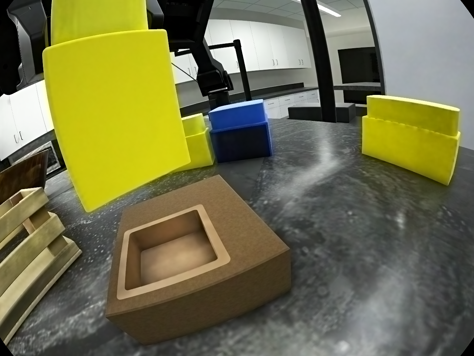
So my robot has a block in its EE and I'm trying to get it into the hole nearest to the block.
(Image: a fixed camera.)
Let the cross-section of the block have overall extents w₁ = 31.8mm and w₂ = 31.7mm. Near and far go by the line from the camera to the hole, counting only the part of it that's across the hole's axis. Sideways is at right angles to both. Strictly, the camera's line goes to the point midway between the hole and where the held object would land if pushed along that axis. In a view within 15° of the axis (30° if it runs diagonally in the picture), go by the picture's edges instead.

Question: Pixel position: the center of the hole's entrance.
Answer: (164,244)
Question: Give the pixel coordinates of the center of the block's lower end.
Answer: (126,173)
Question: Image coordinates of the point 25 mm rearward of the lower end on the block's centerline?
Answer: (105,95)
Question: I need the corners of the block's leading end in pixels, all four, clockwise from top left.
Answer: (80,182), (150,151), (193,162), (86,214)
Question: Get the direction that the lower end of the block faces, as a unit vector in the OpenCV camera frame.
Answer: [0.14, 0.89, 0.43]
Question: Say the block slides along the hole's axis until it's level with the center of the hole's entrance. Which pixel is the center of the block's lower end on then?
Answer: (164,251)
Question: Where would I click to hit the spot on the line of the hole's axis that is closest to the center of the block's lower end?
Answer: (129,169)
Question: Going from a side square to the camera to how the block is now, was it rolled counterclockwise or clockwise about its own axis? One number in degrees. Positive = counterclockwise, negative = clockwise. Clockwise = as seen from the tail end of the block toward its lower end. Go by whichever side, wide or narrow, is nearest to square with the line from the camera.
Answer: 11
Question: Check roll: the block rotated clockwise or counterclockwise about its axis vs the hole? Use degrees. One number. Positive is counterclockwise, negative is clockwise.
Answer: 25
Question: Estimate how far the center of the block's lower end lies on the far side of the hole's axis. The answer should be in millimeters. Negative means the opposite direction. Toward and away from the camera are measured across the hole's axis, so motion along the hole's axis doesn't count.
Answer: -3.7
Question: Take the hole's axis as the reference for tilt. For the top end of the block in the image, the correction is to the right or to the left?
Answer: left
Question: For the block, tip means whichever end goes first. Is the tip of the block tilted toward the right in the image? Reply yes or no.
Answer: no
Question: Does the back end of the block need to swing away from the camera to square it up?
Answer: Yes
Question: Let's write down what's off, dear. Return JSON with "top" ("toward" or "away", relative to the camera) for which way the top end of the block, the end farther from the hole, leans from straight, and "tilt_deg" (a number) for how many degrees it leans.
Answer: {"top": "toward", "tilt_deg": 2}
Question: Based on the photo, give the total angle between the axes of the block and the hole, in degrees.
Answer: 4
